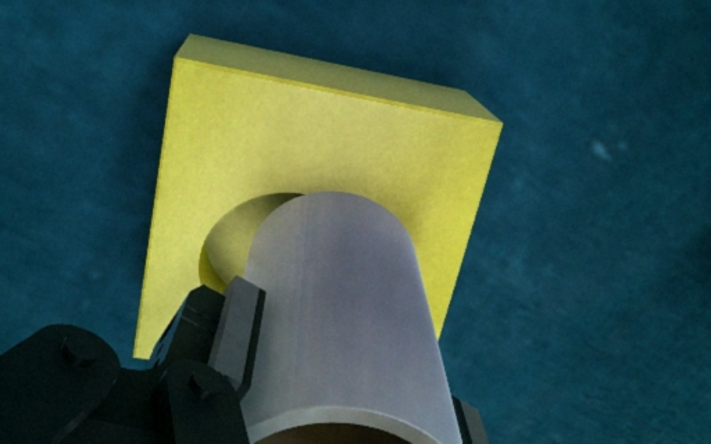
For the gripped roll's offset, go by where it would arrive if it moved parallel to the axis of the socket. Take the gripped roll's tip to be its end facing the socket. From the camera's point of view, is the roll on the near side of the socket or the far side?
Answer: The near side.
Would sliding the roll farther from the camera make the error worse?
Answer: No
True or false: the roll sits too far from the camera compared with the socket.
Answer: False
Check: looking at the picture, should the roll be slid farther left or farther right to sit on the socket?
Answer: Farther left
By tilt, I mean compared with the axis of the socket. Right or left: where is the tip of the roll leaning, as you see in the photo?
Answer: right
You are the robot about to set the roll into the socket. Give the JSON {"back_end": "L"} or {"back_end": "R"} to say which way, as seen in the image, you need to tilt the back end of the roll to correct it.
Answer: {"back_end": "R"}
